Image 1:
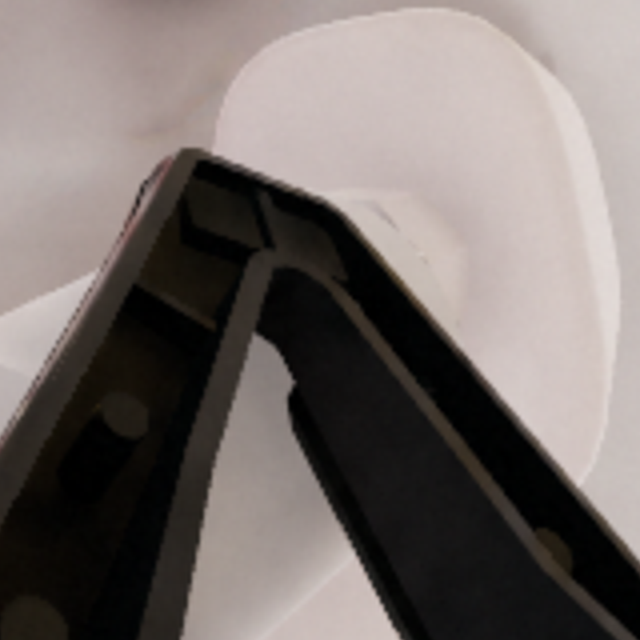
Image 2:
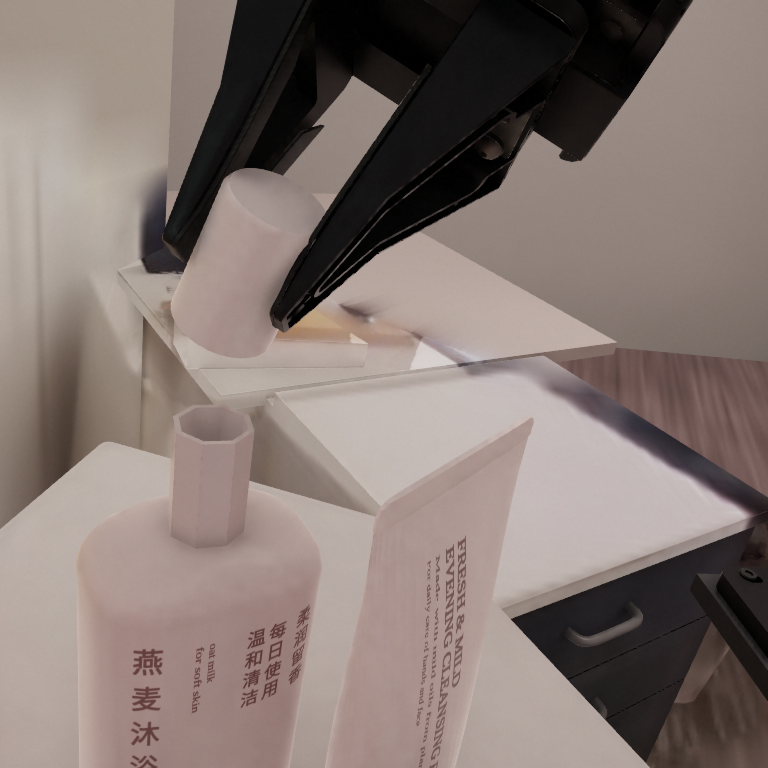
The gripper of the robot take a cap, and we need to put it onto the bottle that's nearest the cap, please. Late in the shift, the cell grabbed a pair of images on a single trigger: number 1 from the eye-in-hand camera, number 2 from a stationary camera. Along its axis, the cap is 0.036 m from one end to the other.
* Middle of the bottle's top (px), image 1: (331, 299)
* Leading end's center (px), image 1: (319, 352)
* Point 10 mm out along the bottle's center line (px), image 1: (308, 310)
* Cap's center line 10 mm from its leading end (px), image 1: (250, 397)
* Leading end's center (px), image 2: (223, 320)
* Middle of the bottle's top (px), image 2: (213, 423)
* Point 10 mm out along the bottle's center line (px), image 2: (216, 388)
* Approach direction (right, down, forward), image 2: [-0.16, 0.88, 0.44]
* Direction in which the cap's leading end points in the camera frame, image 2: [-0.46, 0.67, 0.58]
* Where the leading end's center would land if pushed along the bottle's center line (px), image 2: (215, 414)
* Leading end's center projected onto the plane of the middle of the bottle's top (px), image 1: (378, 315)

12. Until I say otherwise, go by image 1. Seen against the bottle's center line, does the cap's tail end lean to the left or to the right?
Left

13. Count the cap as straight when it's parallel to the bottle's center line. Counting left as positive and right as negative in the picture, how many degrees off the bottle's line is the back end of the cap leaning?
18.6°

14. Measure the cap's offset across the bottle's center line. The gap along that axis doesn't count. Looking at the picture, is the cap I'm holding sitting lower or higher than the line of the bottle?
lower

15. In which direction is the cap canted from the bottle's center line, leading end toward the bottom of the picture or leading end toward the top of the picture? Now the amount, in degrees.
12.1 deg up

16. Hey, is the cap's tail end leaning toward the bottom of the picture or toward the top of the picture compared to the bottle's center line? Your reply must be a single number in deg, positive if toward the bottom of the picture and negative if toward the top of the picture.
12.1

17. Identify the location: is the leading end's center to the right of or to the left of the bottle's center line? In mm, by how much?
4.7 mm right

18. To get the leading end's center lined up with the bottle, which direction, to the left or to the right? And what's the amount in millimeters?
4.7 mm left
